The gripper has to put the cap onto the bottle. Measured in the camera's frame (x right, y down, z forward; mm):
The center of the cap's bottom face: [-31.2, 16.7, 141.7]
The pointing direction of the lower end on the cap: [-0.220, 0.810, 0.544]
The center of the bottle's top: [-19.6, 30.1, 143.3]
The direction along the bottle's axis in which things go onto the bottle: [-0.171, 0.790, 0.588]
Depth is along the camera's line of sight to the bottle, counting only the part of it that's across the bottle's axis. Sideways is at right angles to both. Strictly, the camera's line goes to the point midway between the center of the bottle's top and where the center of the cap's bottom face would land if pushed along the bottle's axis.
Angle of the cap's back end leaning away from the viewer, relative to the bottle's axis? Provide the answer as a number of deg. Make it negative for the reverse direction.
2
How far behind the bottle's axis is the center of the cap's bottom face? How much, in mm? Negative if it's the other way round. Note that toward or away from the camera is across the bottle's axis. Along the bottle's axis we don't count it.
7.7
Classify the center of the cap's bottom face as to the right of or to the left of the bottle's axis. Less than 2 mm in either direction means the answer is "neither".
left
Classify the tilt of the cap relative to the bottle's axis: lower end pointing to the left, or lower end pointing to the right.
left
